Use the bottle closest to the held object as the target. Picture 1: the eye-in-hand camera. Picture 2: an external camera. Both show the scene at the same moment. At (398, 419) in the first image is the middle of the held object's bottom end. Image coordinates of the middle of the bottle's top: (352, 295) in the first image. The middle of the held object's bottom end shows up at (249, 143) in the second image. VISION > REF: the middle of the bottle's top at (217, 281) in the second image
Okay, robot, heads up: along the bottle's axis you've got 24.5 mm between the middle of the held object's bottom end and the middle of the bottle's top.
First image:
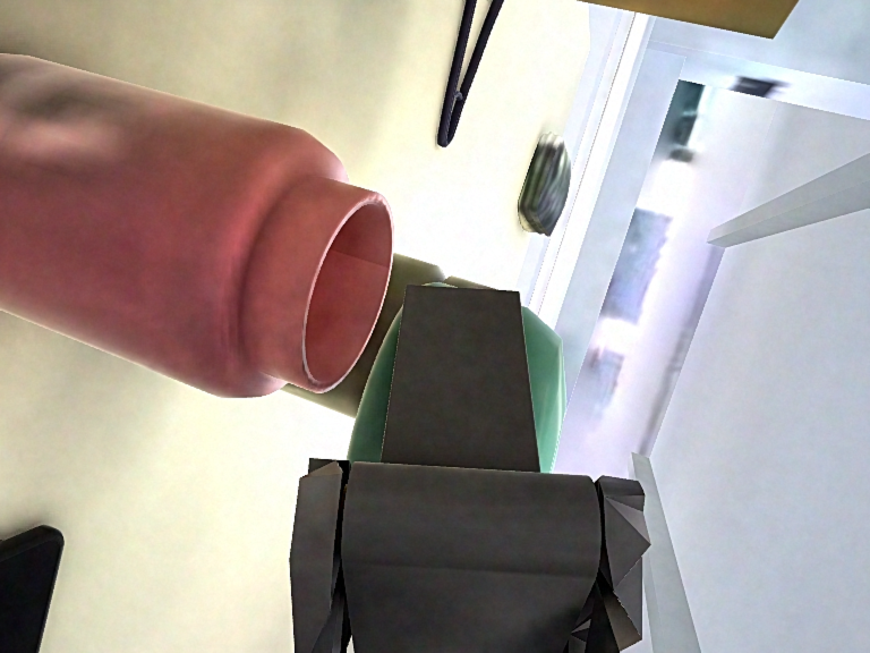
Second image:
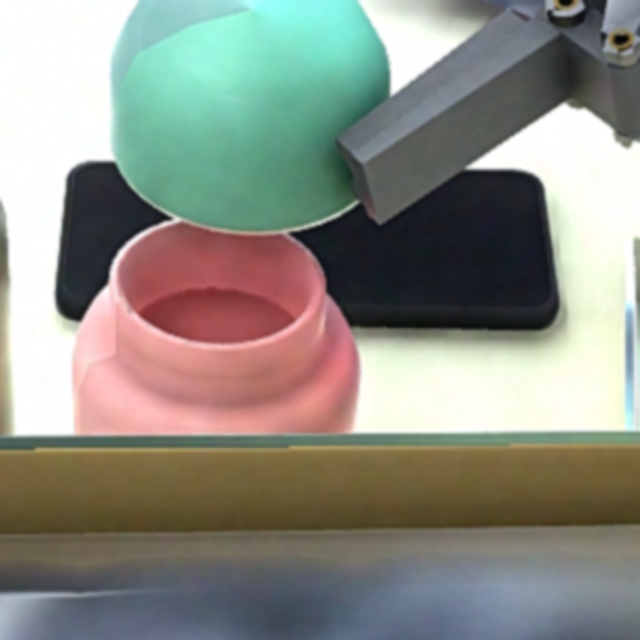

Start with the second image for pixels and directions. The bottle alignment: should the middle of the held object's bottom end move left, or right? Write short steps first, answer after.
Leading end at (249, 143), bottle at (217, 281)
Gap along the axis ≈ 24.5 mm
Pushed straight on, it lands at (246, 221)
Its miss has a component of 28.5 px right
Scale that way ≈ 3.89 px/mm
Offset = 28.5 / 3.89 = 7.3 mm
=> left
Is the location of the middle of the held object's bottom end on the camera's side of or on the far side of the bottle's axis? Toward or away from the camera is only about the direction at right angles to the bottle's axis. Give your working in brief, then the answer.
The second image: leading end at (249, 143), bottle at (217, 281)
The first image: leading end at (398, 419), bottle at (352, 295)
Let g be the gap along the axis, d the offset away from the second image's camera, and s the offset to the right in the second image
s ≈ 7.3 mm
In the second image it looks 35.2 mm out along the axis: 0.8 g + 0.61 d = 35.2
In the first image it looks 26.6 mm across the axis (down is positive): 0.99 d + 0.12 s = 26.6
Solving: g = 24.2 mm, d = 26.0 mm
=> far side
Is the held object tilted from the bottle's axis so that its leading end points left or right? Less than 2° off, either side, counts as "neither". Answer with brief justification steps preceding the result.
Leading end at (249, 143)
30 mm back along its center line: (250, 46)
If it were straight, that would be at (251, 41)
The difference has a component of 1.4 px left
At about 4.06 px/mm, that's 1.4 / 4.06 = 0.3 mm
Its tail end leans asin(0.3 / 30) = 1° that way, so its leading end points right
=> neither
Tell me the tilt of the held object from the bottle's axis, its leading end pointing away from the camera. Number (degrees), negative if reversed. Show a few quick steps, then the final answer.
If it were straight, the held object would be seen about 56° from end-on
It's seen about 52° from end-on
Its tail end leans 56 - 52 = 4° towards the camera, so its leading end points away from the camera
=> 4
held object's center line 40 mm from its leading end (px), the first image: (551, 464)
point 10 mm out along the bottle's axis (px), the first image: (385, 306)
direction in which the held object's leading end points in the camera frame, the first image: [-0.94, -0.24, 0.23]
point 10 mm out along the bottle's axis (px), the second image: (217, 249)
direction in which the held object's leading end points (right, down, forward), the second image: [-0.02, 0.69, 0.72]
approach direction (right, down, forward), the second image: [-0.03, 0.74, 0.67]
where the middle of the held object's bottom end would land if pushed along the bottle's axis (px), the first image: (315, 387)
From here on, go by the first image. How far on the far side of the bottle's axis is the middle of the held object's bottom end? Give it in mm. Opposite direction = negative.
-1.9
